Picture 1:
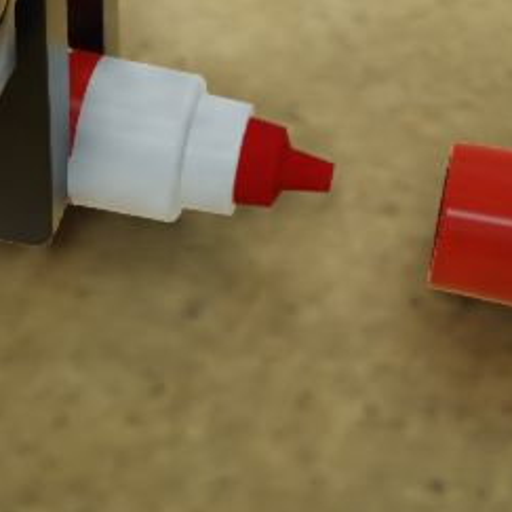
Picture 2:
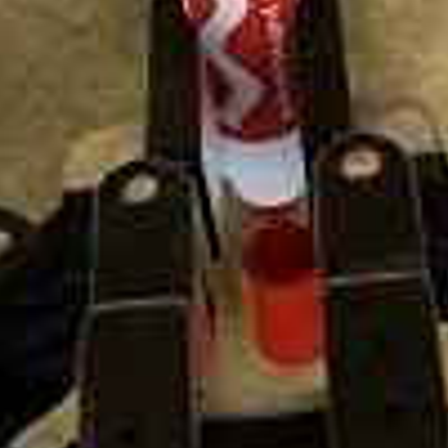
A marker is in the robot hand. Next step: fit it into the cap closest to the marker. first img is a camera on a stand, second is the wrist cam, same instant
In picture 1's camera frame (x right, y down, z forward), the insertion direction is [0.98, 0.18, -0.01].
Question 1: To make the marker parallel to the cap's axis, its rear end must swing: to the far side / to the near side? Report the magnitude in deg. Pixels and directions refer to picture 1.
1 degree to the far side
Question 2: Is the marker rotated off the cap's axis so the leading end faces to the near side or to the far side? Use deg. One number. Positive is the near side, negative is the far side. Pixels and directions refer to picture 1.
-1
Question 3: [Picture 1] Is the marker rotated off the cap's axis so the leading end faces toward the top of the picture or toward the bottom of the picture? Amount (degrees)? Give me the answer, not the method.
1 degree down
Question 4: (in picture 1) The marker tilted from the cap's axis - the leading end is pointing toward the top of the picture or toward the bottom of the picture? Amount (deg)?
1 degree down
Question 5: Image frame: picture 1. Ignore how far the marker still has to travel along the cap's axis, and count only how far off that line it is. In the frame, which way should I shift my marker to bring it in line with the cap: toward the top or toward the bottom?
bottom
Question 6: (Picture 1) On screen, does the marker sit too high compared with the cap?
Yes
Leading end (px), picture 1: (331, 178)
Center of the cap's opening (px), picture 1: (440, 213)
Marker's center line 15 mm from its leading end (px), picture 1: (197, 151)
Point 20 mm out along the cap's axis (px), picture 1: (263, 181)
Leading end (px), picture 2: (277, 217)
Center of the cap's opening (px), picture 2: (285, 253)
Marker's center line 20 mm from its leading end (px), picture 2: (264, 135)
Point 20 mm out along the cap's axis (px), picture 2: (272, 176)
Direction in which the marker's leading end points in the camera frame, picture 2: [0.13, 0.71, 0.70]
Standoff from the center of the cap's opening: 12 mm
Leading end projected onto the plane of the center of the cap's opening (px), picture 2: (285, 264)
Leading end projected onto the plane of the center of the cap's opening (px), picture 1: (443, 198)
